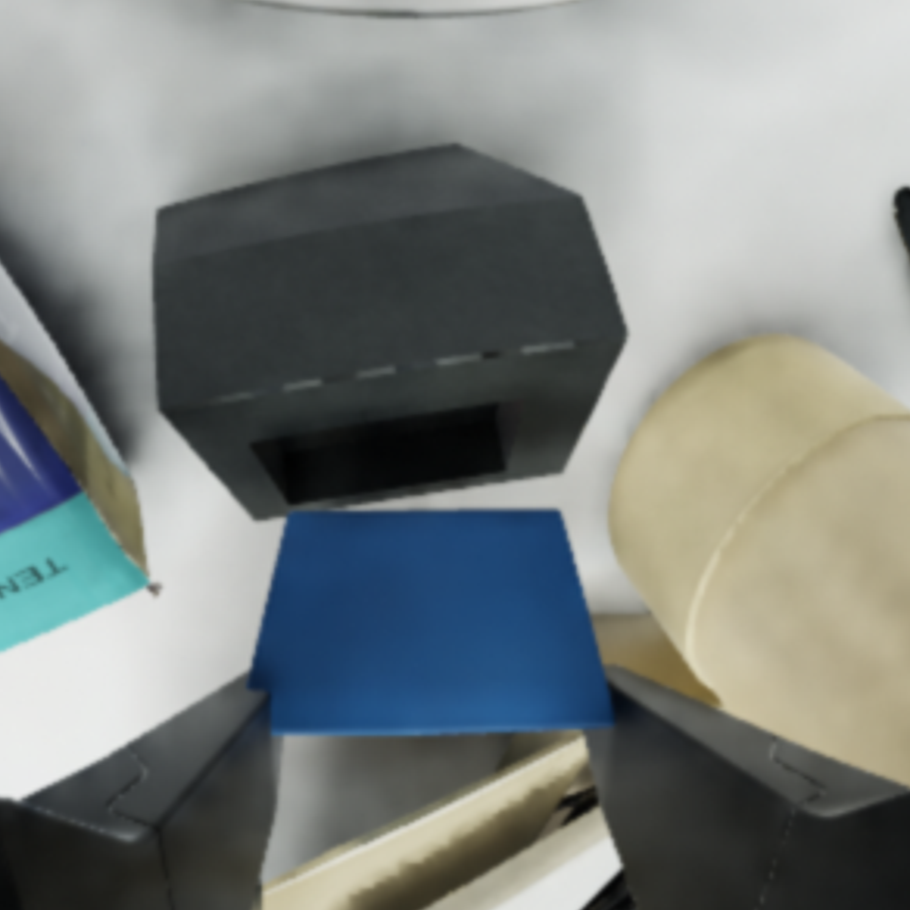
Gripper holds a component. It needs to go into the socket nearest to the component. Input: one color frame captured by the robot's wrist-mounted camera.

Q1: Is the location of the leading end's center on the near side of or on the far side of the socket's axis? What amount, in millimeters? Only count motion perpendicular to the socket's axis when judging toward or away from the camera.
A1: near side, 11.2 mm
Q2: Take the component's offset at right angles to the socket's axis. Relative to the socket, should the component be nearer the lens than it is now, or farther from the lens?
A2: Farther
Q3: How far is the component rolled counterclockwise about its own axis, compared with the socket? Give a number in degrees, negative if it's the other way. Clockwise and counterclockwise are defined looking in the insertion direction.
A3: -4
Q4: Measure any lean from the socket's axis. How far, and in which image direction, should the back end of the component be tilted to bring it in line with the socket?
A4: 8° to the right
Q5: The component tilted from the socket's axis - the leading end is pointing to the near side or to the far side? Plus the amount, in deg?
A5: near side, 4°
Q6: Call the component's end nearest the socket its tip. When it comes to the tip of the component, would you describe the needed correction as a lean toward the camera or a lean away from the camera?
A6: Away
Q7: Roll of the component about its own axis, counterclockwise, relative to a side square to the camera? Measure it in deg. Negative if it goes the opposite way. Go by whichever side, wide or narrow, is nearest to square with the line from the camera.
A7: -4
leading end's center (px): (418, 531)
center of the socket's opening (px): (392, 458)
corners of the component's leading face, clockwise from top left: (284, 509), (564, 507), (516, 548), (305, 550)
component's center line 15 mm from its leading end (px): (419, 632)
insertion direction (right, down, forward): [-0.13, -0.97, 0.22]
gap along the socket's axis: 16.1 mm
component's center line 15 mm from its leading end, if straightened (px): (433, 630)
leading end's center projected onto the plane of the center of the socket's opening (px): (401, 432)
